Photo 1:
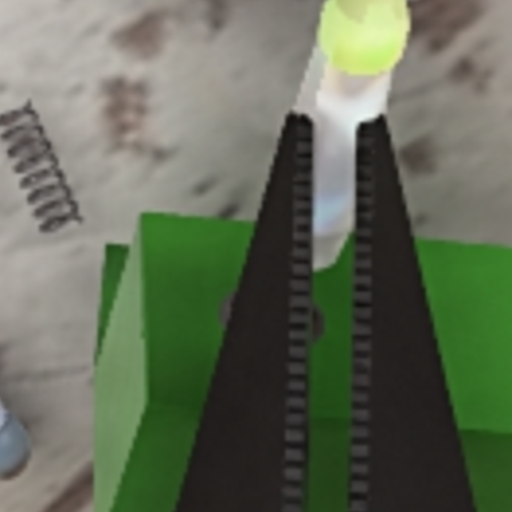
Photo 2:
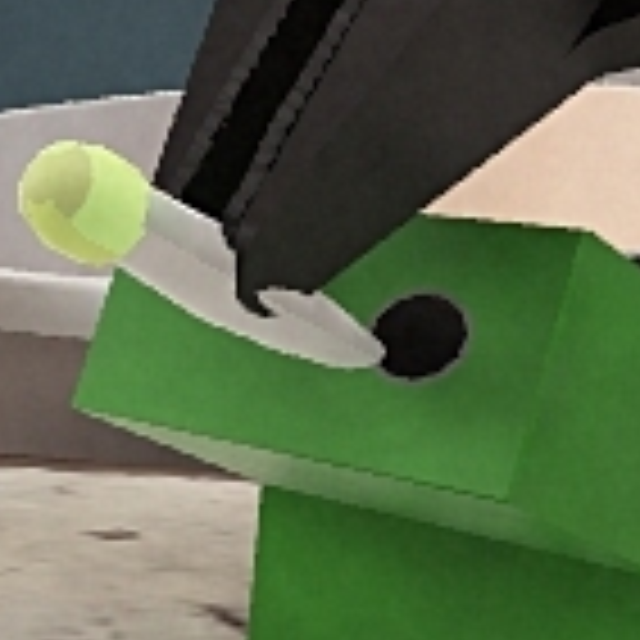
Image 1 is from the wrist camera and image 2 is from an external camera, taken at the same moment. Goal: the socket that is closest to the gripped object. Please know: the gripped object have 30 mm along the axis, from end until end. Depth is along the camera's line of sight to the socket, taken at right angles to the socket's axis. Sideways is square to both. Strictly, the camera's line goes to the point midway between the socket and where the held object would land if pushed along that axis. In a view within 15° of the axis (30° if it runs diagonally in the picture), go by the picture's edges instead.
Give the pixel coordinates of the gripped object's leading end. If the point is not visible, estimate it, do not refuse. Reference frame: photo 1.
[300, 263]
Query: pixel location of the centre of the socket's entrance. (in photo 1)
[272, 318]
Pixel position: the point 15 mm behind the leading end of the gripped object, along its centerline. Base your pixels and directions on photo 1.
[332, 137]
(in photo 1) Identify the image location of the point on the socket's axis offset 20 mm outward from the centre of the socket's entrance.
[336, 152]
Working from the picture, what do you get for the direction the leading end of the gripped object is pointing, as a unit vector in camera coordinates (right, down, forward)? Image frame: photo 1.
[-0.09, 0.72, 0.69]
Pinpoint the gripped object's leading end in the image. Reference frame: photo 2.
[353, 353]
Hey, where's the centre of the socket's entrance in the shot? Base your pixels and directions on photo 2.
[417, 336]
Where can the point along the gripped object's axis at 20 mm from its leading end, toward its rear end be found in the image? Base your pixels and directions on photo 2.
[165, 244]
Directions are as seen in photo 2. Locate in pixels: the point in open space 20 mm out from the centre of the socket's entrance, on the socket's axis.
[220, 225]
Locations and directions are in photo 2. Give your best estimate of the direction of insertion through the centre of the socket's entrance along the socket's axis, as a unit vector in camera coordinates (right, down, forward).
[0.59, 0.29, 0.75]
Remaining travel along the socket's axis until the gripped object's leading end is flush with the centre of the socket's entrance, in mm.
3.7 mm
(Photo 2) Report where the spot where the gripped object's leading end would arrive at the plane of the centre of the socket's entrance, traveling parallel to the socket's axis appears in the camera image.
[386, 371]
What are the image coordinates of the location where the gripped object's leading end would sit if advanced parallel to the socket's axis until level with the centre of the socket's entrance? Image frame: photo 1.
[289, 292]
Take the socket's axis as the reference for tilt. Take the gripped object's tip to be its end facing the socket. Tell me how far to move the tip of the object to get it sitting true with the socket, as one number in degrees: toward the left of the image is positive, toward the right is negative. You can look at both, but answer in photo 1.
4°
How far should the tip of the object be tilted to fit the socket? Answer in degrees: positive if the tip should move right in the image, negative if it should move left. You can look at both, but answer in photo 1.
-4°
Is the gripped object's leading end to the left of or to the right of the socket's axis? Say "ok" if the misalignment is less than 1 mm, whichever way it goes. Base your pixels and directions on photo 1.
ok
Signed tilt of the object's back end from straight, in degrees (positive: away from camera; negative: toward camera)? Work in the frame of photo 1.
-2°
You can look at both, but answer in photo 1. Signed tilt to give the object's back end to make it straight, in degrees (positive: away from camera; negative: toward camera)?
+2°
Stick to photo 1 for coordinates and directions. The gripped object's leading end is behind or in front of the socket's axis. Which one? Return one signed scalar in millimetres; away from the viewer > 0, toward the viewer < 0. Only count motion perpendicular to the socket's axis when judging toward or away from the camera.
+3.0
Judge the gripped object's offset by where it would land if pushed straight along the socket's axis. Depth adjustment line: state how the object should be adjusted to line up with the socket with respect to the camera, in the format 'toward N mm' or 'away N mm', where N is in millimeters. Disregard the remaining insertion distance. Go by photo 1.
toward 3.0 mm
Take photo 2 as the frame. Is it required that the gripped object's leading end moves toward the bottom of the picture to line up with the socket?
no
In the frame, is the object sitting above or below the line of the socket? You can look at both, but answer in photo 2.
Below
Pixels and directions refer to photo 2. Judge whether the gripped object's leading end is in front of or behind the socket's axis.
behind
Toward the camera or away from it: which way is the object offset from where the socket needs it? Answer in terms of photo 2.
Away
